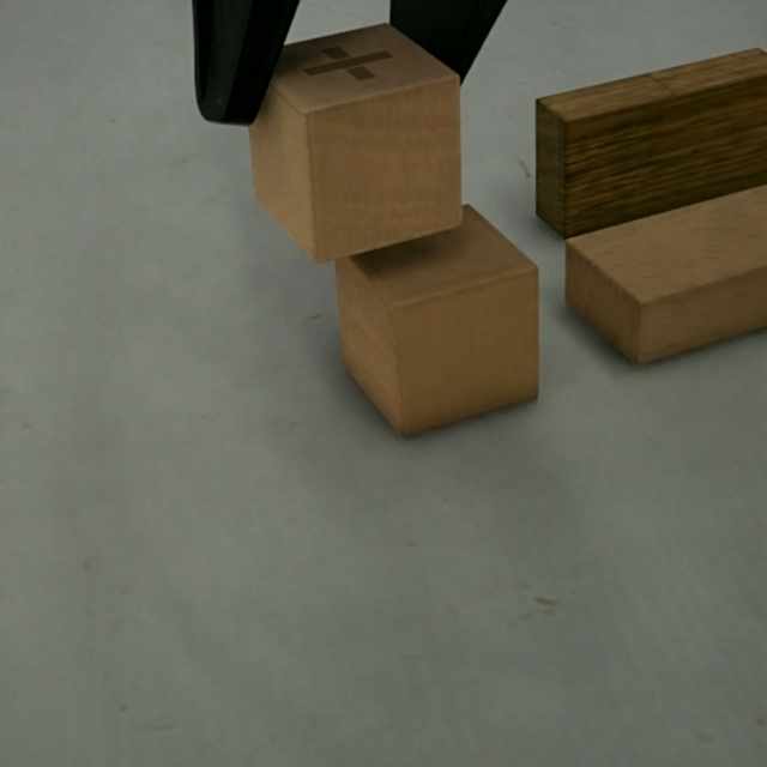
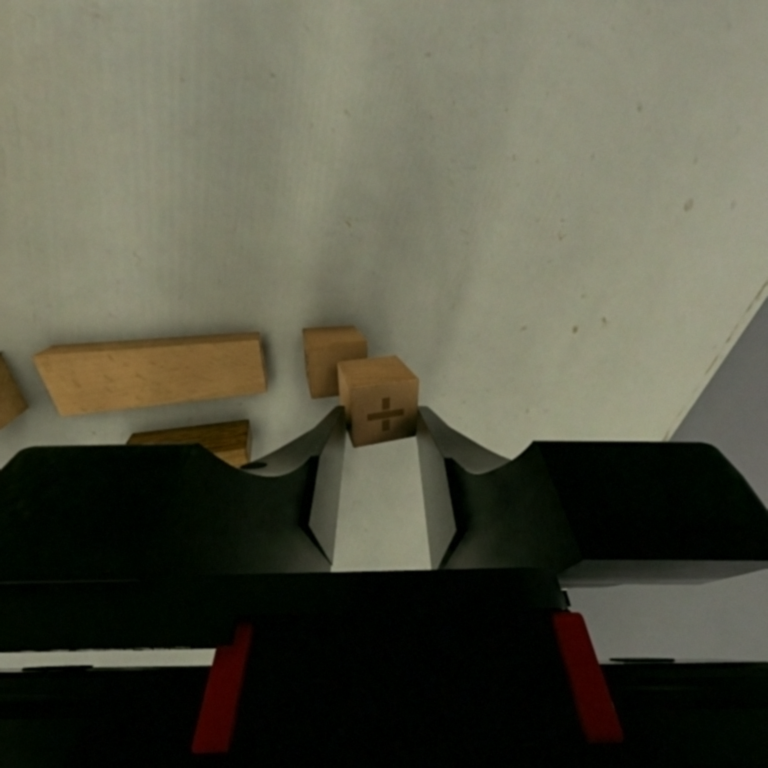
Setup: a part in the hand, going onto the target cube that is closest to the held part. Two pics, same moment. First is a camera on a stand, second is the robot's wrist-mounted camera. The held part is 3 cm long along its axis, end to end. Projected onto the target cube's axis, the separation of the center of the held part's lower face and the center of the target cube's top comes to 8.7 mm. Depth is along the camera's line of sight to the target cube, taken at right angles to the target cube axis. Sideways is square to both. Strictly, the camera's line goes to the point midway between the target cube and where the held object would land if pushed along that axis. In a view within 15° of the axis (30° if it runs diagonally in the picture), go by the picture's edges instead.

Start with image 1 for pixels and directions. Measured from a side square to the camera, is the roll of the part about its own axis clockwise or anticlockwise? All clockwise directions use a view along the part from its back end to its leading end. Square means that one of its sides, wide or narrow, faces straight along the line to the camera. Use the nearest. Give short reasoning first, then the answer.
Across its leading end, its midline runs from (283, 232) to (428, 195)
Square to the camera, that would run from (277, 218) to (436, 209)
So it's rolled about 23° anticlockwise
=> anticlockwise
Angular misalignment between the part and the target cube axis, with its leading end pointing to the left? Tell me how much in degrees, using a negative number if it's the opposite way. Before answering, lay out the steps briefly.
Leading end at (356, 213)
30 mm back along its center line: (348, 63)
If it were straight, that would be at (346, 63)
The difference has a component of 1.8 px to the right
At about 5.63 px/mm, that's 1.8 / 5.63 = 0.3 mm
Its back end leans asin(0.3 / 30) = 1° that way, so its leading end points to the left
=> +1
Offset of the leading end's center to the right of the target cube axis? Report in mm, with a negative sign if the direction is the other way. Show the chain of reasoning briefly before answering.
Leading end at (356, 213), target cube at (433, 250)
Gap along the axis ≈ 8.7 mm
Pushed straight on, it lands at (359, 254)
Its miss has a component of 73.9 px to the left
Scale that way ≈ 5.25 px/mm
Offset = 73.9 / 5.25 = 14.1 mm
=> -14.1
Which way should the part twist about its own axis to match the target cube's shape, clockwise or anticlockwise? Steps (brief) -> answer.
Across its leading end, its midline runs from (283, 232) to (428, 195)
Matched to the target cube, that would run from (282, 231) to (429, 196)
So it's rolled about 2° anticlockwise
=> clockwise
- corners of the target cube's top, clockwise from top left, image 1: (330, 236), (469, 200), (541, 265), (393, 306)
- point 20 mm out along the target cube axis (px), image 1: (429, 155)
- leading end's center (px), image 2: (368, 385)
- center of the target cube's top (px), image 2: (339, 370)
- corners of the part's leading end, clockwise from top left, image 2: (336, 361), (396, 354), (395, 406), (340, 414)
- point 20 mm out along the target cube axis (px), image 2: (347, 387)
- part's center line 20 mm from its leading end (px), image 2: (379, 403)
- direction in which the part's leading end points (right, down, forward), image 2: [-0.30, -0.42, 0.86]
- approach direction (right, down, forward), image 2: [-0.30, -0.42, 0.85]
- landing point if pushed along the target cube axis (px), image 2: (363, 378)
